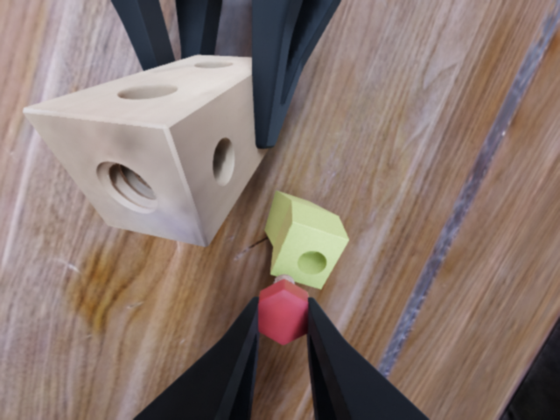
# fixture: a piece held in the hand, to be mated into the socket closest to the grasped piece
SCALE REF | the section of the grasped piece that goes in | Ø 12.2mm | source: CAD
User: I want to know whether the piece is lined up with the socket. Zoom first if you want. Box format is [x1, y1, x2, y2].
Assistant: [200, 200, 370, 370]
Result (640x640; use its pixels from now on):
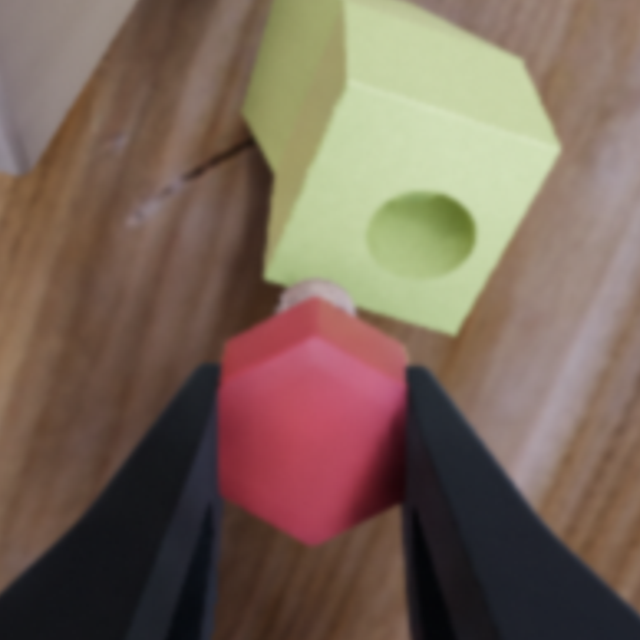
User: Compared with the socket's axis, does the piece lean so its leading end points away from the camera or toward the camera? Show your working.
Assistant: If it were straight, the piece would be seen about 43° from end-on
It's seen about 25° from end-on
Its rear end leans 43 - 25 = 18° toward the camera, so its leading end points away from the camera
Final answer: Away
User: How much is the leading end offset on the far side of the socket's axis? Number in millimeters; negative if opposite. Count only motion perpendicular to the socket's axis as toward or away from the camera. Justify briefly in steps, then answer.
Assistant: Leading end at (315, 313), socket at (421, 236)
Gap along the axis ≈ 4.7 mm
Pushed straight in, it lands at (316, 292)
Its miss has a component of 52.0 px away from the camera
Scale that way ≈ 5.13 px/mm
Offset = 52.0 / 5.13 = 10.1 mm
Final answer: 10.1
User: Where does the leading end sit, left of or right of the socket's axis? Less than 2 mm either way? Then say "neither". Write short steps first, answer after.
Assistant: Leading end at (315, 313), socket at (421, 236)
Gap along the axis ≈ 4.7 mm
Pushed straight in, it lands at (316, 292)
Its miss has a component of 107.5 px left
Scale that way ≈ 6.49 px/mm
Offset = 107.5 / 6.49 = 16.6 mm
Final answer: Left
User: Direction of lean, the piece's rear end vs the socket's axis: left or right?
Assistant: Right
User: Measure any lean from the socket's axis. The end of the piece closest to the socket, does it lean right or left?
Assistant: It leans left.
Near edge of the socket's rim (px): (420, 191)
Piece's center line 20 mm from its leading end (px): (314, 382)
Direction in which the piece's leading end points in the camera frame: [0.03, -0.12, 0.99]
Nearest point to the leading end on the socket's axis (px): (424, 256)
